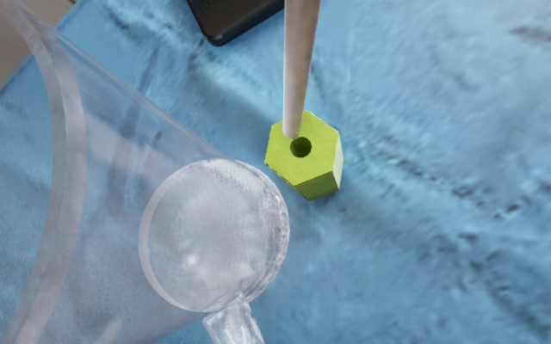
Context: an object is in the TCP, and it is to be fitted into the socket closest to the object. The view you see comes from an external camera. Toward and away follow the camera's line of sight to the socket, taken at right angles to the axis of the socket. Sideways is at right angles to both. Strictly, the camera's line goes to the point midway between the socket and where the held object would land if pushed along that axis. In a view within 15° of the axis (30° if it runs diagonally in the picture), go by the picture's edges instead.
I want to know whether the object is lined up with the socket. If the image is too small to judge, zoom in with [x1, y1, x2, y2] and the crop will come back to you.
[240, 80, 340, 180]
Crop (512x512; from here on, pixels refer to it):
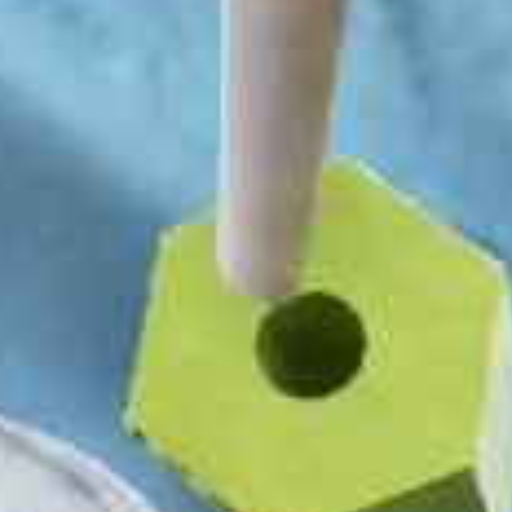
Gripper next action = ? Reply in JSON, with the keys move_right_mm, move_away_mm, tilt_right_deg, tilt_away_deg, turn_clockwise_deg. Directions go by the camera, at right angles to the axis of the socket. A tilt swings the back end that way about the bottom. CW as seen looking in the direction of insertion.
{"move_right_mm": -0.1, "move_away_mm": -4.2, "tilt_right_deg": -11, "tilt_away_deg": 6, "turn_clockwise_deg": 0}
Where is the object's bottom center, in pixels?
x=263, y=262
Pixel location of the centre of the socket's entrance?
x=310, y=345
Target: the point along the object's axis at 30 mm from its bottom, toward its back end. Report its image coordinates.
x=278, y=99
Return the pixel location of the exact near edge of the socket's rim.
x=337, y=392
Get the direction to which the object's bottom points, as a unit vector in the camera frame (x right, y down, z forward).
[0.02, 0.21, 0.98]
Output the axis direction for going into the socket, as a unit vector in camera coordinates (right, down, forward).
[0.23, 0.21, 0.95]
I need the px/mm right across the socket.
12.2
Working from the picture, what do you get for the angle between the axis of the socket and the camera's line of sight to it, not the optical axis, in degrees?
19 degrees
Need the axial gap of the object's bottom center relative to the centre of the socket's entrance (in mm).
10.4 mm
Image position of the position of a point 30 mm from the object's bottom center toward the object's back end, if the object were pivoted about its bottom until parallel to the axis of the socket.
x=171, y=102
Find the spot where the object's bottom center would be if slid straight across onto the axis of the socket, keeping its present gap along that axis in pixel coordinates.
x=288, y=307
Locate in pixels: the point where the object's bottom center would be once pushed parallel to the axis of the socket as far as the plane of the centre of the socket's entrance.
x=287, y=303
